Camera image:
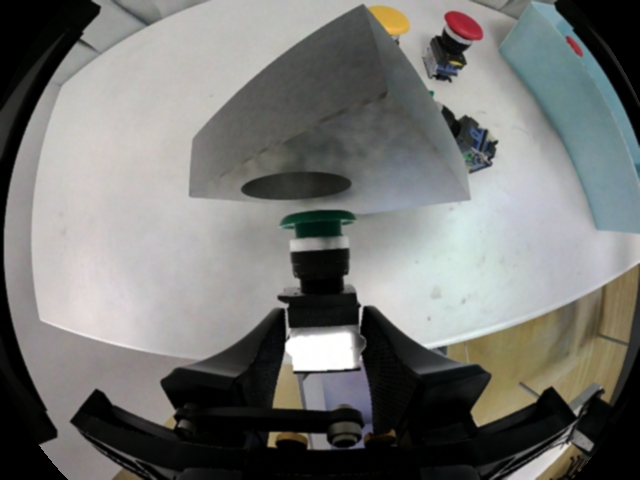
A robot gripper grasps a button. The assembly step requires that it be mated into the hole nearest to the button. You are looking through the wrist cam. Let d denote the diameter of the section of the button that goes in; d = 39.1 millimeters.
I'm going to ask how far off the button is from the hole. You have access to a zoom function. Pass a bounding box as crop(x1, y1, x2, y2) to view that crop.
crop(140, 130, 400, 390)
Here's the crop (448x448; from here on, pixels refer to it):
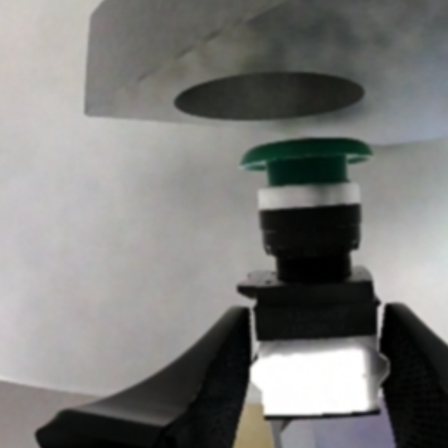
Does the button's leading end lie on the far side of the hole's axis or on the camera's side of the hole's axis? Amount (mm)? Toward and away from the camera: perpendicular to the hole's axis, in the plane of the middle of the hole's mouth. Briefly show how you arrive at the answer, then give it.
Leading end at (306, 143), hole at (269, 101)
Gap along the axis ≈ 6.9 mm
Pushed straight in, it lands at (305, 120)
Its miss has a component of 20.8 px away from the camera
Scale that way ≈ 0.82 px/mm
Offset = 20.8 / 0.82 = 25.4 mm
Answer: far side, 25.4 mm
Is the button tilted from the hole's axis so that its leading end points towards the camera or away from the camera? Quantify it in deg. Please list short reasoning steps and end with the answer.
Leading end at (306, 143)
50 mm back along its center line: (316, 315)
If it were straight, that would be at (317, 315)
The difference has a component of 0.3 px towards the camera
At about 0.94 px/mm, that's 0.3 / 0.94 = 0.3 mm
Its back end leans asin(0.3 / 50) = 0° that way
Answer: 0°
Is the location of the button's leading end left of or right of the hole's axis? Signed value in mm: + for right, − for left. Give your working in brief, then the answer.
Leading end at (306, 143), hole at (269, 101)
Gap along the axis ≈ 6.9 mm
Pushed straight in, it lands at (305, 120)
Its miss has a component of 34.0 px right
Scale that way ≈ 3.87 px/mm
Offset = 34.0 / 3.87 = 8.8 mm
Answer: 8.8
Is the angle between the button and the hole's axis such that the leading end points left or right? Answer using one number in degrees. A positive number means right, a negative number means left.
0
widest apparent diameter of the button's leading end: 120 px
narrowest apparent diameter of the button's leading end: 17 px
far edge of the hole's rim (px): (274, 119)
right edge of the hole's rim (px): (363, 96)
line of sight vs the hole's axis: 76°
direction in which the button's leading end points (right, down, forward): [-0.06, -1.00, 0.03]
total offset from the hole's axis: 26.8 mm
